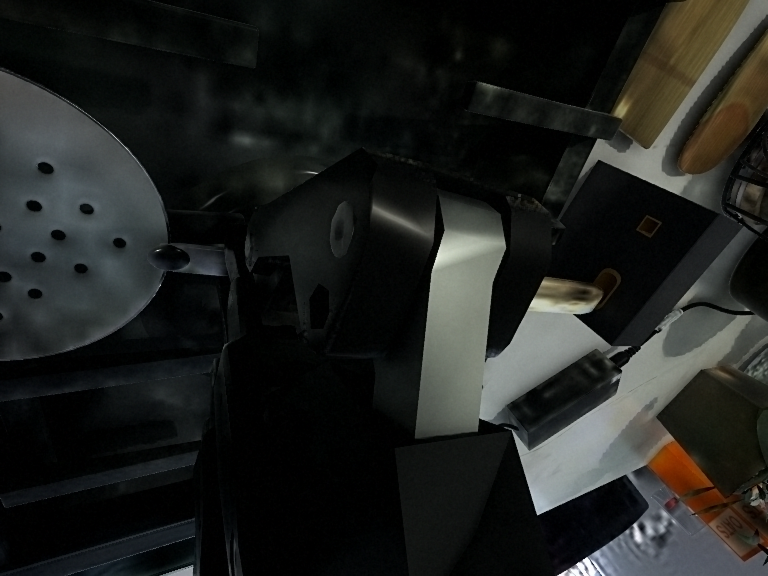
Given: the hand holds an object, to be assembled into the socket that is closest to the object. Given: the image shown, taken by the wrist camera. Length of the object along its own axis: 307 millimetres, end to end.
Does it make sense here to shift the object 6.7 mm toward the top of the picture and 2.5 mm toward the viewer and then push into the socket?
No. Tilt the object's back end 4° toward the viewer, pivoting on its leading end. Then make that move, and guide it straight in.

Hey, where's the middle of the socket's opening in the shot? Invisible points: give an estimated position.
(601,289)

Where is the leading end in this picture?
(594,299)

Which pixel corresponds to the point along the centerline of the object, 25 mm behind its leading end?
(567,296)

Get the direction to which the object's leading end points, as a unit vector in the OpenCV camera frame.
[0.86, 0.08, 0.51]

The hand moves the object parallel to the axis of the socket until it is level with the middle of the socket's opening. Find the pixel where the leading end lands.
(595,299)

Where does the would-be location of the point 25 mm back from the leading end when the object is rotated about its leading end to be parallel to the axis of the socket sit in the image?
(570,296)
